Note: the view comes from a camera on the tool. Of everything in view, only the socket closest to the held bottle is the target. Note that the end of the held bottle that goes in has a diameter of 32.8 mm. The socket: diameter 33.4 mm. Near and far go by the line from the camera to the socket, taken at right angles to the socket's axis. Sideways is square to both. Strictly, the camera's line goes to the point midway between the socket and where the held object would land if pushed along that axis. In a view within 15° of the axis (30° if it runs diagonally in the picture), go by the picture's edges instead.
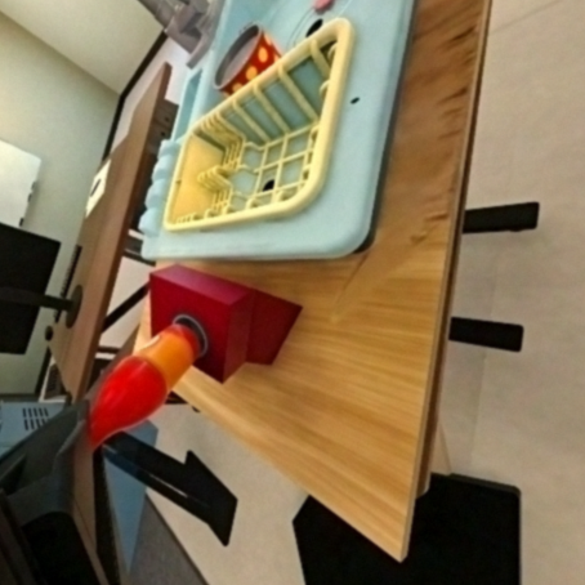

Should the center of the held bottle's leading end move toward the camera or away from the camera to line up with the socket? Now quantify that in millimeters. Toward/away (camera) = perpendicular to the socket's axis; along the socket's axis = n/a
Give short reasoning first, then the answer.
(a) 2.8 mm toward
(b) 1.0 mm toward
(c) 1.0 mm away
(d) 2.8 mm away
Leading end at [182, 341], socket at [188, 336]
Gap along the axis ≈ 9.6 mm
Pushed straight in, it lands at [190, 336]
Its miss has a component of 2.2 px toward the camera
Scale that way ≈ 0.79 px/mm
Offset = 2.2 / 0.79 = 2.8 mm
So: d

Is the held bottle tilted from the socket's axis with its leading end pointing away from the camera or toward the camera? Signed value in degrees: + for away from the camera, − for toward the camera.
14

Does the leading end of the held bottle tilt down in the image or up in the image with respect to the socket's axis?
Up
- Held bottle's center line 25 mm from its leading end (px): [166, 358]
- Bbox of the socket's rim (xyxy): [173, 317, 205, 355]
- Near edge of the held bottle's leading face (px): [195, 332]
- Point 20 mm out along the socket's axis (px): [171, 347]
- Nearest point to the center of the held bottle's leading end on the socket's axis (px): [180, 341]
